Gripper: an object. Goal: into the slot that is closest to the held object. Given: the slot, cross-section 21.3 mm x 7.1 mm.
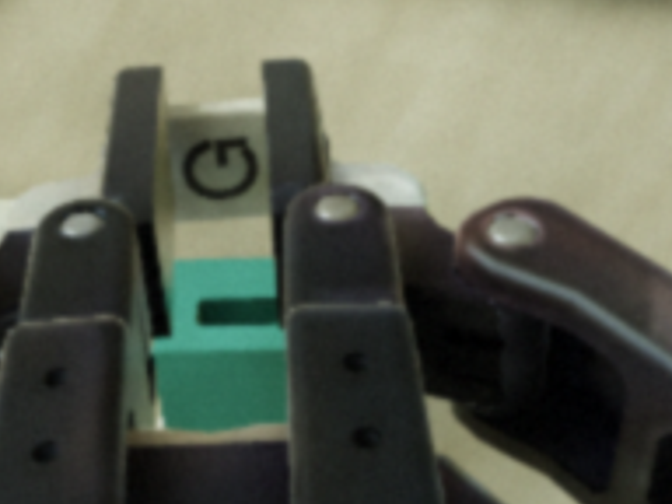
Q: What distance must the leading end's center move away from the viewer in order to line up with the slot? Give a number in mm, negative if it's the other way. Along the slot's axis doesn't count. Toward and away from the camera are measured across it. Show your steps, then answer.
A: Leading end at (225, 214), slot at (257, 311)
Gap along the axis ≈ 26.3 mm
Pushed straight in, it lands at (239, 337)
Its miss has a component of 24.5 px toward the viewer
Scale that way ≈ 3.96 px/mm
Offset = 24.5 / 3.96 = 6.2 mm
Answer: 6.2
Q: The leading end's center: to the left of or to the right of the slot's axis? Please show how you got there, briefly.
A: Leading end at (225, 214), slot at (257, 311)
Gap along the axis ≈ 26.3 mm
Pushed straight in, it lands at (239, 337)
Its miss has a component of 20.4 px to the left
Scale that way ≈ 5.8 px/mm
Offset = 20.4 / 5.8 = 3.5 mm
Answer: Left
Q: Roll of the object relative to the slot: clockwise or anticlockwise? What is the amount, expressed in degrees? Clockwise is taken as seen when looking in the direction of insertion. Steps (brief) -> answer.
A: Across its leading end, its midline runs from (166, 218) to (285, 209)
Matched to the slot, that would run from (167, 217) to (285, 211)
So it's rolled about 4° anticlockwise
Answer: 4 degrees anticlockwise
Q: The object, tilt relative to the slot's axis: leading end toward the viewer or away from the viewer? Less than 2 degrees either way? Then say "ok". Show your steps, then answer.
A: If it were straight, the object would be seen about 53° from end-on
It's seen about 60° from end-on
Its rear end leans 60 - 53 = 7° away from the viewer, so its leading end points toward the viewer
Answer: Toward
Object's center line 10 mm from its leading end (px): (219, 158)
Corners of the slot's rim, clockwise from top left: (198, 299), (318, 296), (318, 323), (195, 326)
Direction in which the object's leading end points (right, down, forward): [0.11, 0.89, 0.45]
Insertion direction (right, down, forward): [0.11, 0.83, 0.54]
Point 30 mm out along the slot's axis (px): (243, 170)
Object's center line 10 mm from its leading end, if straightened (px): (220, 162)
